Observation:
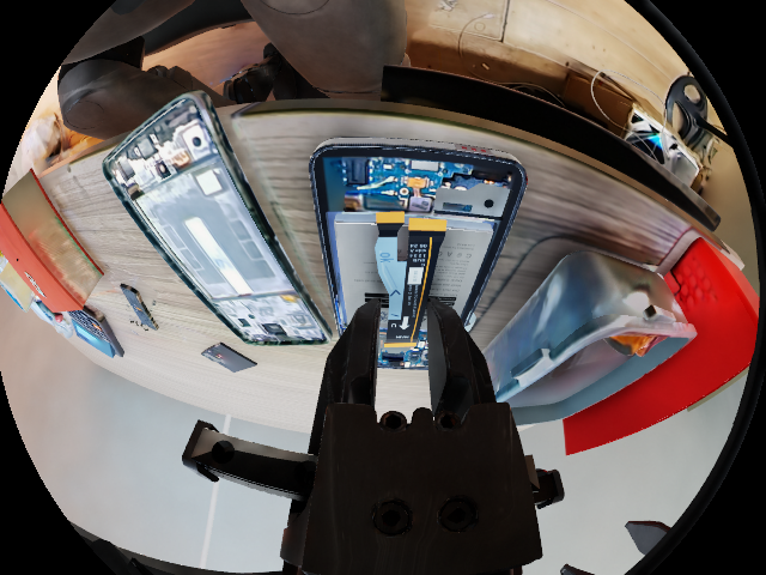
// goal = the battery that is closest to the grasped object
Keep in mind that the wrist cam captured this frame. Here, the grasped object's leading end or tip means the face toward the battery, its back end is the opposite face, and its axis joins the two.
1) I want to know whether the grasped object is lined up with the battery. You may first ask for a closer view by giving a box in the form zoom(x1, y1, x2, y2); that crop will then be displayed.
zoom(230, 110, 540, 420)
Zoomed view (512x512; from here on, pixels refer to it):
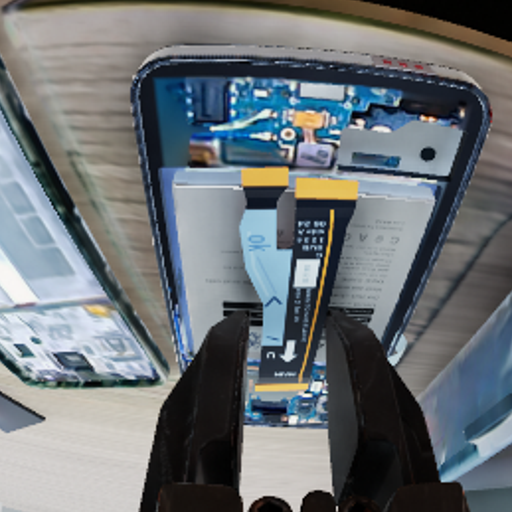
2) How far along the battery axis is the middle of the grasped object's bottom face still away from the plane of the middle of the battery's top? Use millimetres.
3 mm
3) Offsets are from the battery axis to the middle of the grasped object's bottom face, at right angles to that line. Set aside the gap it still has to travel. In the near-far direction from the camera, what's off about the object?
It's too far from the camera.
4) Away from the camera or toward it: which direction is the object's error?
Away from the camera.
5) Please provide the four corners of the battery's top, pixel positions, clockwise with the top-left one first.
[168, 183], [437, 197], [373, 362], [195, 355]
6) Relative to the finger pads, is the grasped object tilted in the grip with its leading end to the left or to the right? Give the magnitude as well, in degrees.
Unclear from this view: probably between 35° left and 20° right. A closer look or another angle would help.
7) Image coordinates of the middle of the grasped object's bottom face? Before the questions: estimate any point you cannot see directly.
[293, 310]
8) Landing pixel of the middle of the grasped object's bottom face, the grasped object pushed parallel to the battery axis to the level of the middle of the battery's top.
[293, 302]
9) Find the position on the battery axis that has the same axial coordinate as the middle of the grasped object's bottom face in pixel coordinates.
[294, 300]
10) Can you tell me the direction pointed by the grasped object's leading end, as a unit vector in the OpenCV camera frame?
[0.02, -0.76, 0.64]
